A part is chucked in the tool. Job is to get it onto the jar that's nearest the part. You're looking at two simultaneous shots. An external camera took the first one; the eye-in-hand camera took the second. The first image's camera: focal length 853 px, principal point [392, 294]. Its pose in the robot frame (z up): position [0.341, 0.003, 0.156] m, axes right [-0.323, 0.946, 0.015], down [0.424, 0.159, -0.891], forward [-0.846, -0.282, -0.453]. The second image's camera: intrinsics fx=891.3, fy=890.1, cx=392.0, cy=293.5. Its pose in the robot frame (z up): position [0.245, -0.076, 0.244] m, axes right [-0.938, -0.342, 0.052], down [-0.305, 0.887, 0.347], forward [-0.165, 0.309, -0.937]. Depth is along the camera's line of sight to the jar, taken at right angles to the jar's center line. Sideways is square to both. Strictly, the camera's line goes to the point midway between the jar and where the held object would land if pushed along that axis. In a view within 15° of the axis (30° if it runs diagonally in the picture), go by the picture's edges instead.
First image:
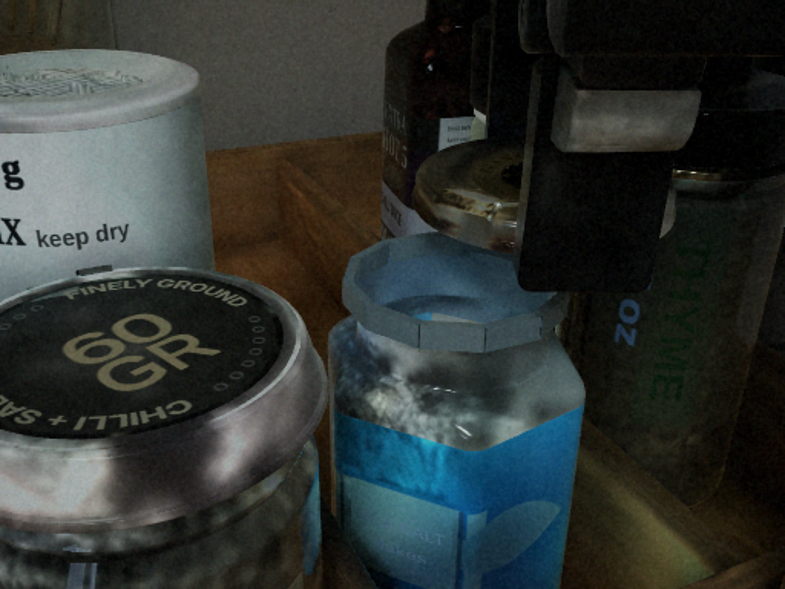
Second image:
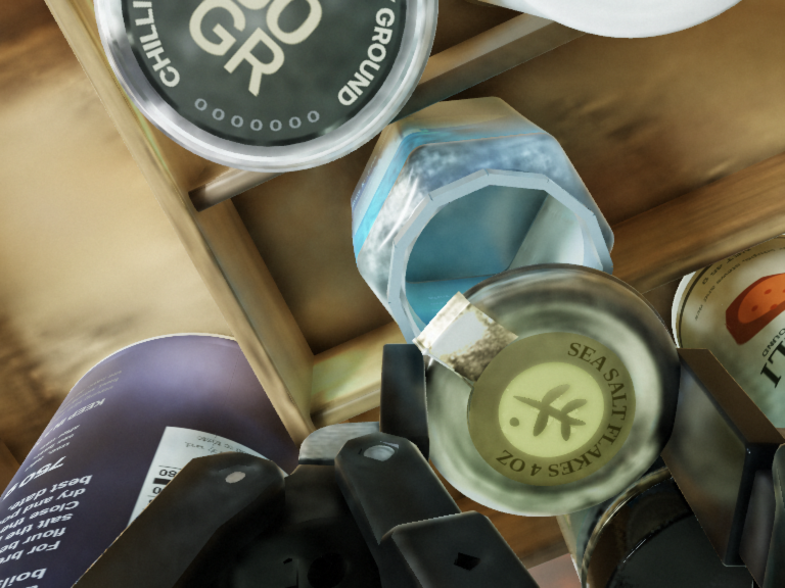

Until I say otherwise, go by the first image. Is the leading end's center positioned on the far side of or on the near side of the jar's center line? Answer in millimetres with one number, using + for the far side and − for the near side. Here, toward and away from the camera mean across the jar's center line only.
9.2

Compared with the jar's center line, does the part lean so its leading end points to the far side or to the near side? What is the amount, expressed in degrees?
1 deg to the far side

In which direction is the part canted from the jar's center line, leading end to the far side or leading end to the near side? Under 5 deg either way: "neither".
neither

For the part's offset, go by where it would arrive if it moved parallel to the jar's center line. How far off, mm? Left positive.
-15.0 mm

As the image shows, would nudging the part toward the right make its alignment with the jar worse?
Yes
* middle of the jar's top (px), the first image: [455, 274]
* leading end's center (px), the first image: [540, 204]
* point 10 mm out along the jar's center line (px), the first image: [458, 225]
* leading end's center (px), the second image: [543, 388]
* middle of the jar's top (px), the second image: [500, 285]
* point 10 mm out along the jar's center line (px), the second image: [510, 303]
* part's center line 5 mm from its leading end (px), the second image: [549, 401]
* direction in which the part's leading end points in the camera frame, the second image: [-0.04, -0.34, 0.94]
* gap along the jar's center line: 11.6 mm
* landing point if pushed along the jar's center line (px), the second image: [531, 362]
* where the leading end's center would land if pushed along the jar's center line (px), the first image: [535, 259]
